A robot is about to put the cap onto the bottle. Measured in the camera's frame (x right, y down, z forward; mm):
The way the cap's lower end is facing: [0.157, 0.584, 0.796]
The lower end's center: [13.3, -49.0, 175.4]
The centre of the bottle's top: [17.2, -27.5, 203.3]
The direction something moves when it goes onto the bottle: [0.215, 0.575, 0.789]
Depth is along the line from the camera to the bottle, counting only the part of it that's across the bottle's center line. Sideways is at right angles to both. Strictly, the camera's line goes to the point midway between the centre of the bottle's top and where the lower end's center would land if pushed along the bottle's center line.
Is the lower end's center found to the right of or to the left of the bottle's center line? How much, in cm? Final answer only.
0.4 cm right

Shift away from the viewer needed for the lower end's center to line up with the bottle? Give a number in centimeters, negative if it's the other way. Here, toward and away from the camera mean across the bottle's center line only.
-0.1

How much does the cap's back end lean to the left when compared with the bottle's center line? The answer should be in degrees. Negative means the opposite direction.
-3
